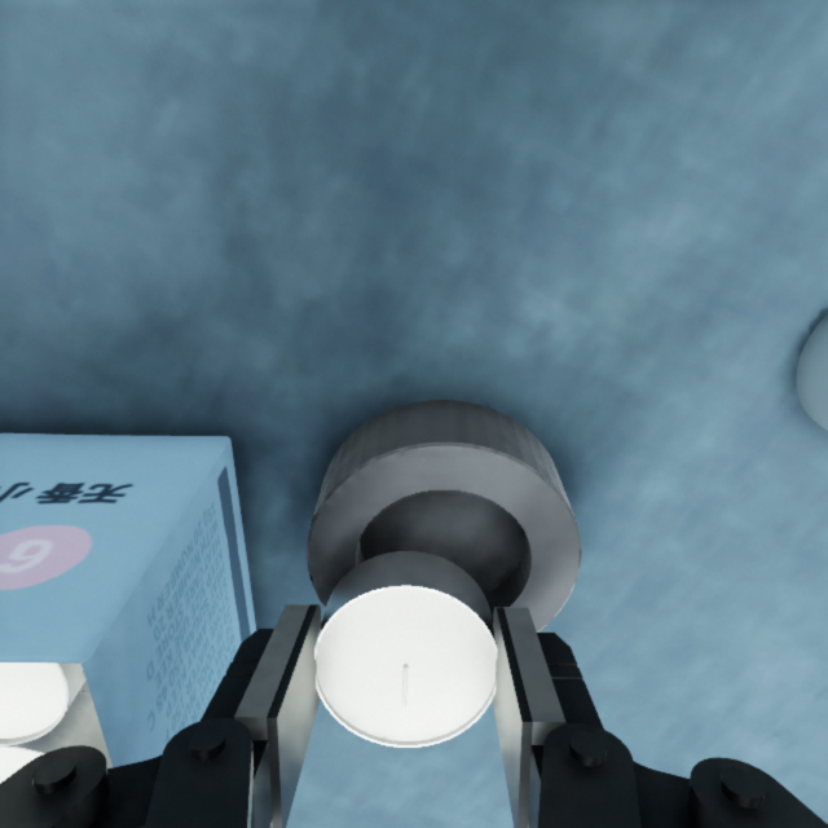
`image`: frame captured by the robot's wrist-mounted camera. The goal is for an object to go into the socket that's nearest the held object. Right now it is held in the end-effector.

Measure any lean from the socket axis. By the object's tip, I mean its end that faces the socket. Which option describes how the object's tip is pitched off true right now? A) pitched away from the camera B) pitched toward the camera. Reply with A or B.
A
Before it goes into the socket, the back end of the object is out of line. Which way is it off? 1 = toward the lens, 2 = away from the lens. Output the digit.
1
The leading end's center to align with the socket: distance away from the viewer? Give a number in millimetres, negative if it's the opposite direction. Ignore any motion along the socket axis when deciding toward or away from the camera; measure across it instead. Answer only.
-12.8
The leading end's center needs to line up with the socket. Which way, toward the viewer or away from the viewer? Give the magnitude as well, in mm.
12.8 mm toward
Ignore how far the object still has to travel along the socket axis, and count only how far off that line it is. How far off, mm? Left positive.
8.0 mm
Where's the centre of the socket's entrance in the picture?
[443, 564]
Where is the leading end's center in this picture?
[407, 626]
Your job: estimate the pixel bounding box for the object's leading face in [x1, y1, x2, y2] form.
[324, 549, 491, 697]
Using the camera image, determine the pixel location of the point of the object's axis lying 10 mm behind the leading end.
[406, 654]
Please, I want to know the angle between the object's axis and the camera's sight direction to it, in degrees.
34
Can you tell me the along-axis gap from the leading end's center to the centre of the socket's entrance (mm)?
5.9
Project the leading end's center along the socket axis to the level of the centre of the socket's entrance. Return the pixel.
[408, 607]
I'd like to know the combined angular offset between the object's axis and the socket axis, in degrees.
11
